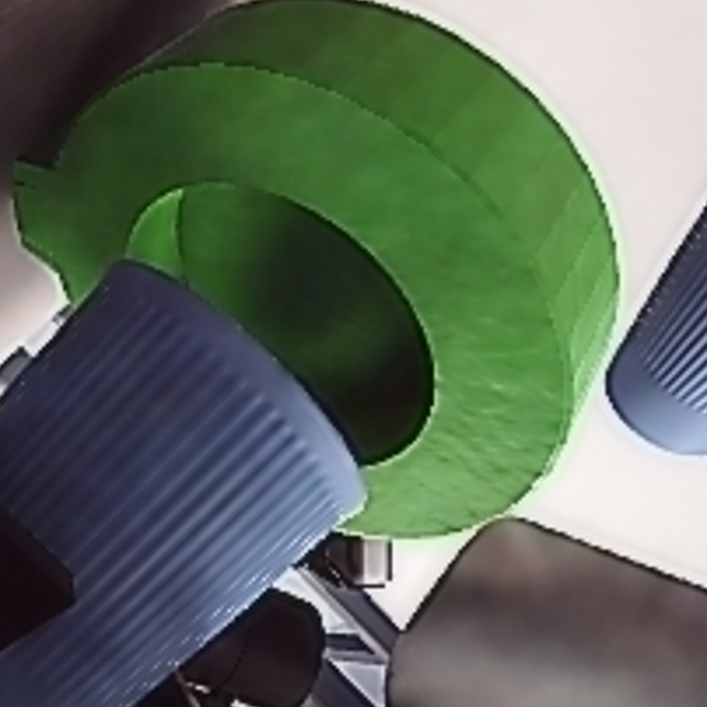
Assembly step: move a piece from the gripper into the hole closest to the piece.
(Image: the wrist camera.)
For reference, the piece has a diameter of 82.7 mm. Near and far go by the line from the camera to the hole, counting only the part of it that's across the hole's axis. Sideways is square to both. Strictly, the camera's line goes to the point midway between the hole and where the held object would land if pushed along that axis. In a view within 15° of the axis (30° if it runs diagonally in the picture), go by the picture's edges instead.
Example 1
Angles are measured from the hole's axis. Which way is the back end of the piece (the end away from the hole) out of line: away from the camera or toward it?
Away from the camera

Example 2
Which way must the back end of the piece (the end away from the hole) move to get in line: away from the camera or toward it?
Toward it

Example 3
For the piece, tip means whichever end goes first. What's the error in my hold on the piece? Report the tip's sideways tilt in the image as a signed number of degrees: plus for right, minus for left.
4.3°

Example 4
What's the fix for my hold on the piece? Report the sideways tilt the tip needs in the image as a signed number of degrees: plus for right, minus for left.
-4.3°

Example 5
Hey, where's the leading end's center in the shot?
(230, 388)

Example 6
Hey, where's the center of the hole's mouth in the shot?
(263, 340)

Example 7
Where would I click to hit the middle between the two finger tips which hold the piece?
(42, 538)

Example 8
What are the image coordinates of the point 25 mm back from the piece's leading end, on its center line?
(157, 461)

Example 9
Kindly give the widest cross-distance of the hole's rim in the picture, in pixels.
353

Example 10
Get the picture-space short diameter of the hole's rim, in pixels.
227

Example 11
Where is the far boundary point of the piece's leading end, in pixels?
(209, 418)

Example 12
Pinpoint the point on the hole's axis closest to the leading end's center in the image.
(224, 386)

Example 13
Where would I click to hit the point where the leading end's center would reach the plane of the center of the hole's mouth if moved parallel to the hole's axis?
(269, 341)

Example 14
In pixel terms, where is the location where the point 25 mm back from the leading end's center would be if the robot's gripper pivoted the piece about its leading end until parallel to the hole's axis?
(171, 458)
